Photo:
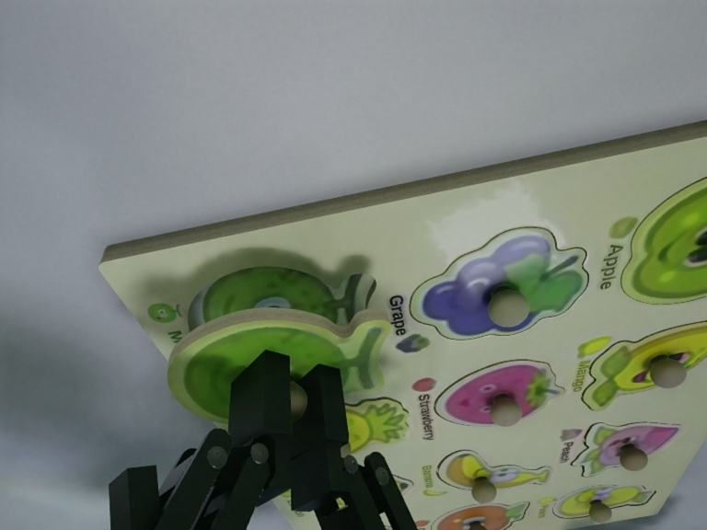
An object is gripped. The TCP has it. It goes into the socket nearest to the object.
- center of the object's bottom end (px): (288, 361)
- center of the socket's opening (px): (289, 323)
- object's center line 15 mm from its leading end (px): (293, 411)
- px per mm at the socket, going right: 3.1
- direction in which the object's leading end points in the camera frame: [-0.17, -0.73, 0.66]
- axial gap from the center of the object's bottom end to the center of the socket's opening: 24 mm
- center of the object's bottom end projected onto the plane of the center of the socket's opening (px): (287, 298)
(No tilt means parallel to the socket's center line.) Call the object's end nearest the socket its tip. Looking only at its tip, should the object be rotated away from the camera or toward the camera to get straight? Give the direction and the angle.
Away from the camera, 4°
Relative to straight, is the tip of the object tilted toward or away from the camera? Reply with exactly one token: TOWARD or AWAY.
TOWARD
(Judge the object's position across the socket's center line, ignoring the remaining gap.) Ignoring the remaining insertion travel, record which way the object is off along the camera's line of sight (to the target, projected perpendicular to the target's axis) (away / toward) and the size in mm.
Toward, 12 mm
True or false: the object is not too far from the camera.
True
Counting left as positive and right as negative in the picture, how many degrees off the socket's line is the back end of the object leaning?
-4°
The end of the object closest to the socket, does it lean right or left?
It leans left.
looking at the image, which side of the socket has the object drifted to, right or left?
left
